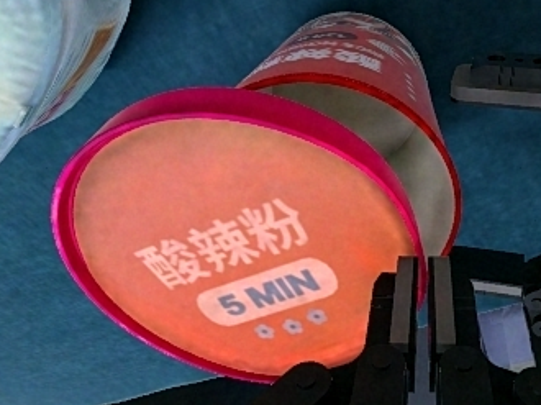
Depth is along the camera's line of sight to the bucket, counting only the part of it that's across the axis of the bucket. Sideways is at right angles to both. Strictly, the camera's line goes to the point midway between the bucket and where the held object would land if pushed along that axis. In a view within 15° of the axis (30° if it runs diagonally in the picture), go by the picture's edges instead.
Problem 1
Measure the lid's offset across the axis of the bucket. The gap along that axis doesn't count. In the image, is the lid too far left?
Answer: Yes

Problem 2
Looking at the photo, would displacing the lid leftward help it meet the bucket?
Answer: No
